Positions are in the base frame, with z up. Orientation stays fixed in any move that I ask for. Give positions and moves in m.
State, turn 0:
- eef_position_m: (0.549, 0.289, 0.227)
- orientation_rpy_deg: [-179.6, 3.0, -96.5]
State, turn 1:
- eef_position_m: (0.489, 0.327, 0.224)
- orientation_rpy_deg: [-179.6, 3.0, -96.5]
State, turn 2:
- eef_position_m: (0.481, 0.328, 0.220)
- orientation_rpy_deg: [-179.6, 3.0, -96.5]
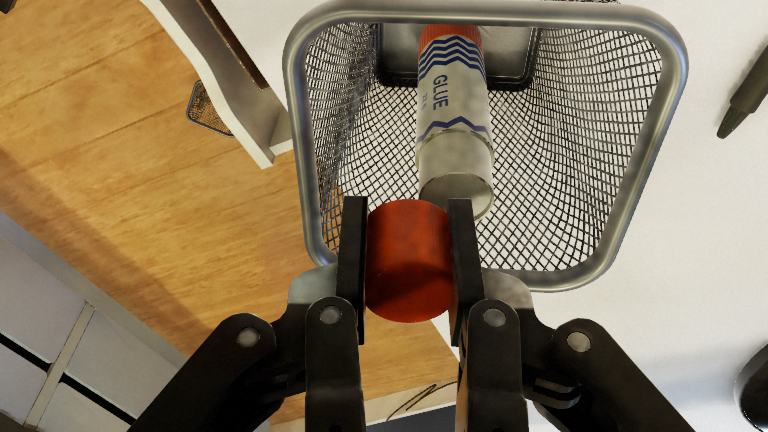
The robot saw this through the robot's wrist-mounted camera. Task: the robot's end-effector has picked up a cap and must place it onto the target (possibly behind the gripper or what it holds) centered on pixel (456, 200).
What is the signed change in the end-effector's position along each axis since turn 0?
(-0.068, 0.039, -0.007)
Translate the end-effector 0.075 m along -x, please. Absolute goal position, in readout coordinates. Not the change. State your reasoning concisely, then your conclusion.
Now at (0.481, 0.328, 0.220)
Move by (-0.075, 0.000, 0.000)
x: 0.481 - 0.075 = 0.406
y: 0.328 + 0.000 = 0.328
z: 0.220 + 0.000 = 0.220
So: (0.406, 0.328, 0.220)
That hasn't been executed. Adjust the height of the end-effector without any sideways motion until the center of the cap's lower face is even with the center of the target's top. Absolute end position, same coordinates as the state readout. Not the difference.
(0.481, 0.328, 0.208)
